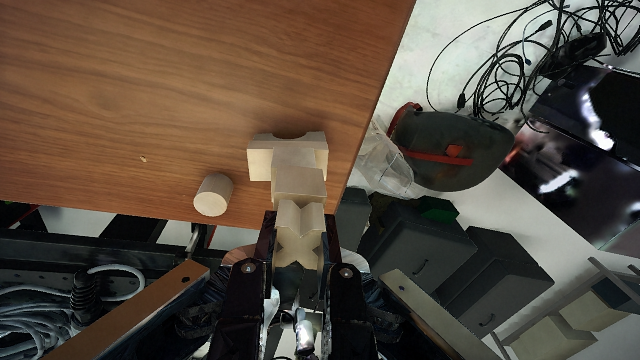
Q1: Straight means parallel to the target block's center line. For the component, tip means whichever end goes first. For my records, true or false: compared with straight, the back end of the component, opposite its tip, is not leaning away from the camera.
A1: True
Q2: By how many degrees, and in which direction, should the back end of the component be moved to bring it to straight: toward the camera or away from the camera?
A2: 10°, away from the camera
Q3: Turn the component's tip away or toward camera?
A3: toward
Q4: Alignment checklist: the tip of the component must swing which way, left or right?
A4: left
